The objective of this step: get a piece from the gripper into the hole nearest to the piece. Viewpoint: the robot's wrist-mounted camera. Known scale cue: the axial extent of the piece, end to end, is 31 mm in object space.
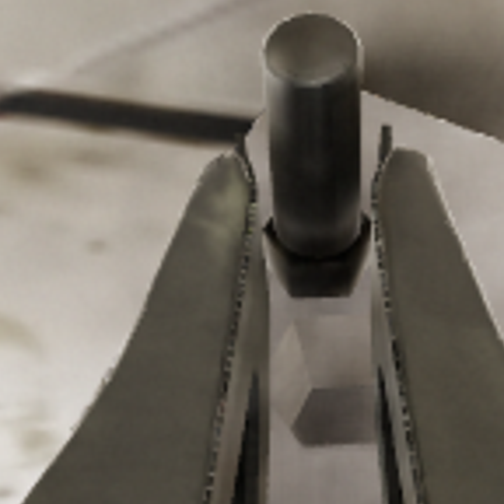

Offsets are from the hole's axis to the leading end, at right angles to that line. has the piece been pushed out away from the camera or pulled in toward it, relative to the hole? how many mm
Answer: pushed out away from the camera, 6.1 mm

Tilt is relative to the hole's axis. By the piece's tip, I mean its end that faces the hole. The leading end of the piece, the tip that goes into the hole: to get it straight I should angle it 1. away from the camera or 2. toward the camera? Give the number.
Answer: 1

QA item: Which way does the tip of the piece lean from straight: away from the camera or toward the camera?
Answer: The tip leans 6° toward the camera.

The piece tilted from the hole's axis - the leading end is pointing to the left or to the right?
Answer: left

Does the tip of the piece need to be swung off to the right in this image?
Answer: Yes.
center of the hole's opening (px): (339, 378)
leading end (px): (319, 262)
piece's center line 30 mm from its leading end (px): (311, 56)
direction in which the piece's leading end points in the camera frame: [0.04, 0.59, 0.81]

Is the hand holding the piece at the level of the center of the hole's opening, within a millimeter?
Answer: no
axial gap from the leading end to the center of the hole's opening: 14.9 mm
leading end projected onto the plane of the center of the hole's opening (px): (333, 327)
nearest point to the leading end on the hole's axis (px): (325, 316)
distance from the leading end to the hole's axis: 6.1 mm
